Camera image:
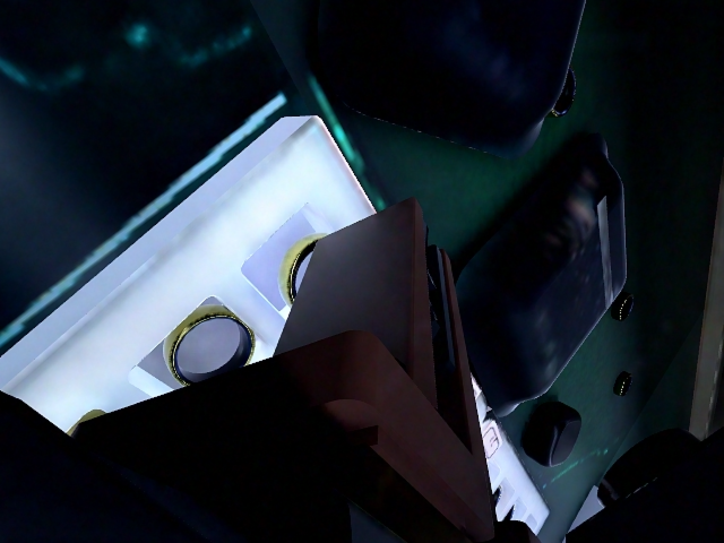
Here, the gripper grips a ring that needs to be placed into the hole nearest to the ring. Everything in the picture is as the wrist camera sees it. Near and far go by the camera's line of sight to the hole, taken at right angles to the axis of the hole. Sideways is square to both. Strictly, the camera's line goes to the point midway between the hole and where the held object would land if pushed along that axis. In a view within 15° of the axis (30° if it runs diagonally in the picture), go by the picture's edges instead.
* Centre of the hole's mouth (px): x=303, y=267
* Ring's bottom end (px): x=317, y=274
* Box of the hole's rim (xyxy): [237, 199, 357, 330]
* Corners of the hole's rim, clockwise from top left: x=237, y=269, x=311, y=199, x=357, y=265, x=296, y=330
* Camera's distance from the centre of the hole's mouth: 11.7 cm
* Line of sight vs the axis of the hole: 33.5°
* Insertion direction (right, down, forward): [-0.60, -0.27, 0.75]
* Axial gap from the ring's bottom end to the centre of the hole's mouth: 7.1 mm
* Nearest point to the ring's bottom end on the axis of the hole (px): x=316, y=274
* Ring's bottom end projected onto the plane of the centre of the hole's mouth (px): x=304, y=267
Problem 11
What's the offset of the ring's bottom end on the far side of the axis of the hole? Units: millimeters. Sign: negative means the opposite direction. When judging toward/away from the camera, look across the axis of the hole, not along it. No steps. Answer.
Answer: 0.4
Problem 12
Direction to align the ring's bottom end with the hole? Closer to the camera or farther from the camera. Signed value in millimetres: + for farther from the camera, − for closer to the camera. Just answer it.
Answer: -0.4
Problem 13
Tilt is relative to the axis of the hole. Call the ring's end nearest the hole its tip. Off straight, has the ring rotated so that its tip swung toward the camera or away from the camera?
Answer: Away from the camera
